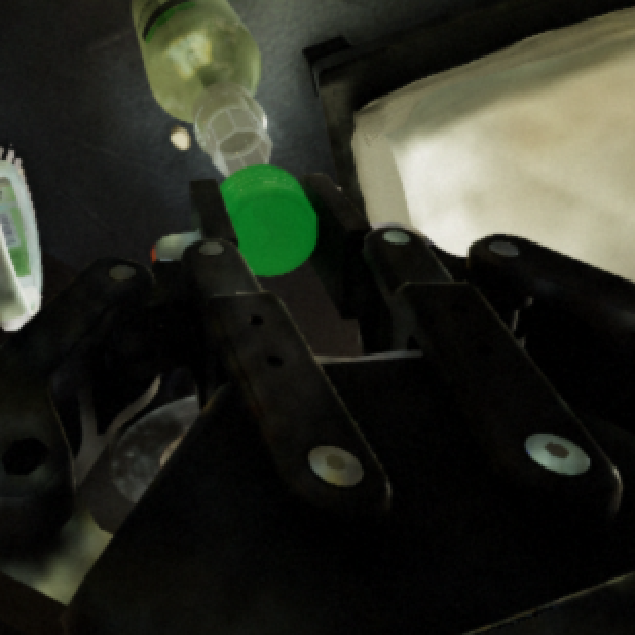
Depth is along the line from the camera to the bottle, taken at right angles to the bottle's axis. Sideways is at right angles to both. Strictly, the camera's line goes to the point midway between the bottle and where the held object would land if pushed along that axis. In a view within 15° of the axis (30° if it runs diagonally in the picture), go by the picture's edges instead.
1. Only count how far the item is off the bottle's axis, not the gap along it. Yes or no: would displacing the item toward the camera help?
No
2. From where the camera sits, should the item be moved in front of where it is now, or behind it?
behind
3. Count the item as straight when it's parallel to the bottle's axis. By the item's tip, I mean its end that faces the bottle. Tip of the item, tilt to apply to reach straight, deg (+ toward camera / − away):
12°
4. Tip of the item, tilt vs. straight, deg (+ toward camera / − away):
-12°
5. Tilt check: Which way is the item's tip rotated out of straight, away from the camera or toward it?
The tip is rotated 12° away from the camera.
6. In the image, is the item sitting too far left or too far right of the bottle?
Left
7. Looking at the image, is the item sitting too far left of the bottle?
Yes
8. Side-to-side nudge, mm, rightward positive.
2 mm
